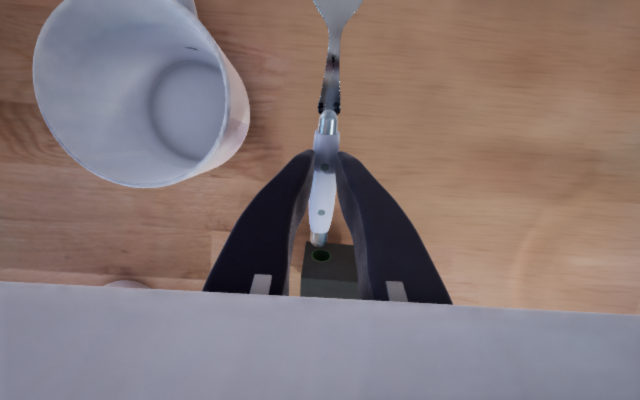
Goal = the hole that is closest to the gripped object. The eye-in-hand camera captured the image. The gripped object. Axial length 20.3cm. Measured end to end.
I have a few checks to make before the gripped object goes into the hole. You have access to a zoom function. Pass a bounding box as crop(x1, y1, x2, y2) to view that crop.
crop(270, 200, 370, 300)
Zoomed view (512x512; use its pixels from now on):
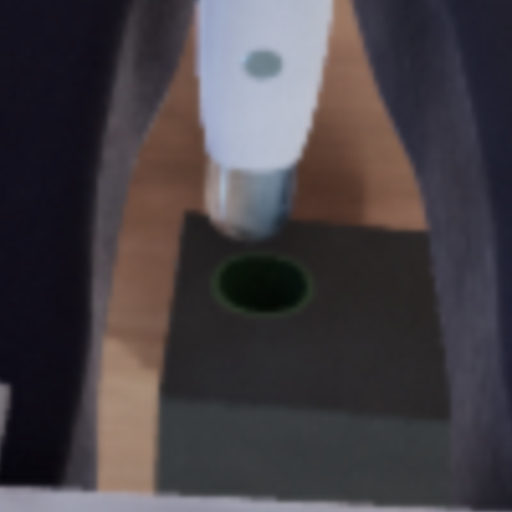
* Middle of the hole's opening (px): [262, 284]
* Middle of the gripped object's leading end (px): [247, 232]
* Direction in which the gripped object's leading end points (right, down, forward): [-0.06, 0.79, 0.60]
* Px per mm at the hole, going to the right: 6.5
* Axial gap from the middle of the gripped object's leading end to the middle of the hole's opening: 1.11 cm
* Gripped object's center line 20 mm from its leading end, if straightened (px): [255, 133]
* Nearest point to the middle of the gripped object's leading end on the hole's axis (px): [267, 234]
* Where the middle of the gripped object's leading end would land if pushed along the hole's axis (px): [243, 282]
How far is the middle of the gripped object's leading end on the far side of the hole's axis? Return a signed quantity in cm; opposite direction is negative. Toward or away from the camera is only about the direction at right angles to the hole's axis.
0.01
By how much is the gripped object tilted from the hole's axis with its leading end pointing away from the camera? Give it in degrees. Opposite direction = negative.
1
